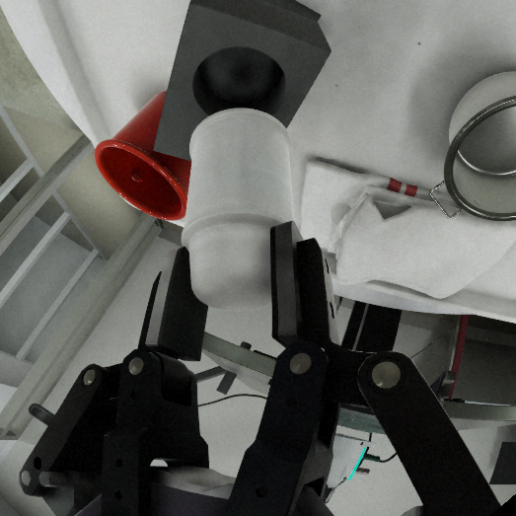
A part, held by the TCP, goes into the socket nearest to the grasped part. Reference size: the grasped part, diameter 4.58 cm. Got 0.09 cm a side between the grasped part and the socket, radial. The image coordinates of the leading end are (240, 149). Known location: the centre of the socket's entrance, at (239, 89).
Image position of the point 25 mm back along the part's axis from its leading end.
(240, 192)
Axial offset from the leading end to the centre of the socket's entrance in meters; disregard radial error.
0.032 m
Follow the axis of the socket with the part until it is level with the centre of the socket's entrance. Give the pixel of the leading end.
(243, 106)
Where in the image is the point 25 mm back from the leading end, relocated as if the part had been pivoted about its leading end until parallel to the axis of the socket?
(238, 194)
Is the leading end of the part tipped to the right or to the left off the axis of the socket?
Left
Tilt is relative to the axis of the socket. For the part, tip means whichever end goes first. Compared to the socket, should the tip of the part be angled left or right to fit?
Right.
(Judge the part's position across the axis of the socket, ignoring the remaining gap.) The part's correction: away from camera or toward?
Toward the camera.
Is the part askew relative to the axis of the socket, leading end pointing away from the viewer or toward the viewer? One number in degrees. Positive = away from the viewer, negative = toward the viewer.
3
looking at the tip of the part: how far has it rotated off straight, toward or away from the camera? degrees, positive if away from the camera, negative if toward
+3°
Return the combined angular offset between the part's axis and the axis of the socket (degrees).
3°
